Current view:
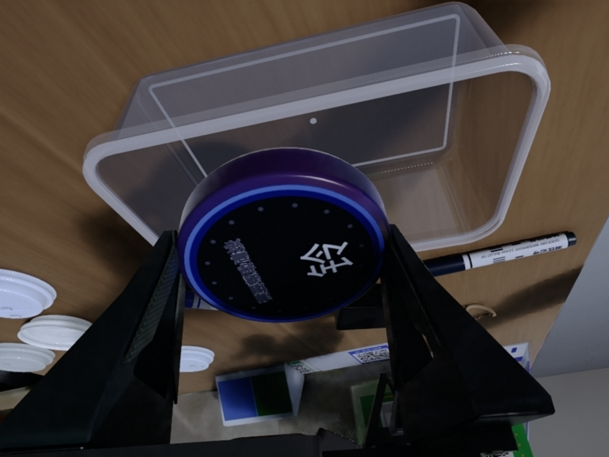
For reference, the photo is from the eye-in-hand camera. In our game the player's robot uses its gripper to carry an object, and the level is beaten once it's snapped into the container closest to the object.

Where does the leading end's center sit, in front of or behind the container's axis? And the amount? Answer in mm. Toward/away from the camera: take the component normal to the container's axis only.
In front, 23.2 mm

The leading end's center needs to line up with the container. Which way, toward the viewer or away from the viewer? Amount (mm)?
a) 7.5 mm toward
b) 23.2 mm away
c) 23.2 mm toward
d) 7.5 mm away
b

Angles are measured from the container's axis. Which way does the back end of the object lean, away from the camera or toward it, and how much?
Toward the camera, 15 degrees.

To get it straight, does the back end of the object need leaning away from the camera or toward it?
Away from the camera

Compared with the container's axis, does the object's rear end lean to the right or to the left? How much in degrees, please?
Right, 1°

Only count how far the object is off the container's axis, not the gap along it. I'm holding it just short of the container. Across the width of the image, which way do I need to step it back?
To the right.

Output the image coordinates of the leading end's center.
[285, 229]

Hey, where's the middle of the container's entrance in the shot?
[322, 207]

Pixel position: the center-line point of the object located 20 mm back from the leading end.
[286, 262]

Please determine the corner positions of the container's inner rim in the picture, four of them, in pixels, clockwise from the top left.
[70, 163], [555, 60], [493, 237], [198, 285]

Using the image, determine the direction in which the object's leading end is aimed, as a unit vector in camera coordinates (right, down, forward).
[-0.09, -0.66, 0.75]

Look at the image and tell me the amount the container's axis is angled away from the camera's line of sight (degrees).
52°

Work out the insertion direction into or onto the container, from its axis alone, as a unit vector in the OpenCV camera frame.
[-0.07, -0.83, 0.55]

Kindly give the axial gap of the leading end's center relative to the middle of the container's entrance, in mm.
28.1 mm

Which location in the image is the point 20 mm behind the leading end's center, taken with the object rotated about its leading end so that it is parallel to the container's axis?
[286, 270]
